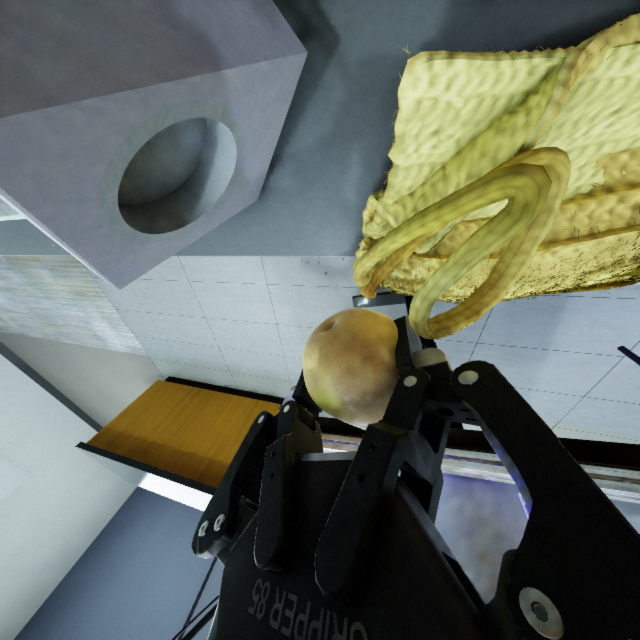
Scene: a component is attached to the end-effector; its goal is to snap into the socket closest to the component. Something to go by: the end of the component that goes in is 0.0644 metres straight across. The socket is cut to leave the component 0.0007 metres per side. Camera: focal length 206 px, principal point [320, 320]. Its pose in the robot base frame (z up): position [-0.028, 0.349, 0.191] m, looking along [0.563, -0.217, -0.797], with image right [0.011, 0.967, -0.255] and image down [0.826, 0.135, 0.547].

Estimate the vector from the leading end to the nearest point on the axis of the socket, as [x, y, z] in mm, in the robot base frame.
[3.5, -3.6, -6.6]
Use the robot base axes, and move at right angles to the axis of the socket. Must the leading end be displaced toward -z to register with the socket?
Yes
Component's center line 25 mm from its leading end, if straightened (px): [354, 353]
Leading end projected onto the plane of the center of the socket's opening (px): [180, 176]
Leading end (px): [326, 325]
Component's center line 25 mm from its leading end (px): [350, 356]
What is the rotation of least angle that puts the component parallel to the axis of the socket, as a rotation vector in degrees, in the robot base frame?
[-2, 2, 5]
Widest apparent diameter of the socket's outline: 139 px
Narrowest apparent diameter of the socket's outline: 92 px
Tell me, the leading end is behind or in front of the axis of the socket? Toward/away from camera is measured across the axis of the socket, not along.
In front
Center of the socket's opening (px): [187, 185]
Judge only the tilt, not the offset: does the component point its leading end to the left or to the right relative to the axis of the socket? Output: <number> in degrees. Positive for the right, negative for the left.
+6
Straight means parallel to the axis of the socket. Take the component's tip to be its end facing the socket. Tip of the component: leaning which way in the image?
Right
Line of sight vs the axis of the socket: 62 degrees
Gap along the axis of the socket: 99.4 mm
